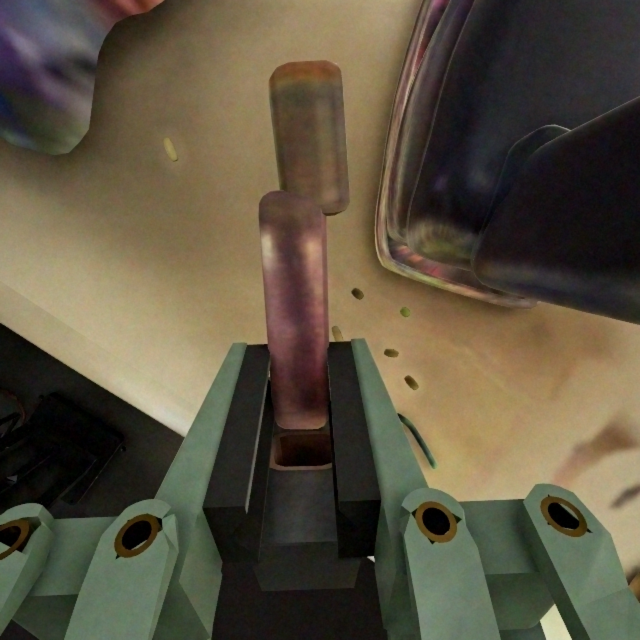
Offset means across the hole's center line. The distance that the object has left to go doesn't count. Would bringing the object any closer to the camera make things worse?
No
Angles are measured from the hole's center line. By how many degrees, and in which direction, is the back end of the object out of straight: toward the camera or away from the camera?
23°, away from the camera
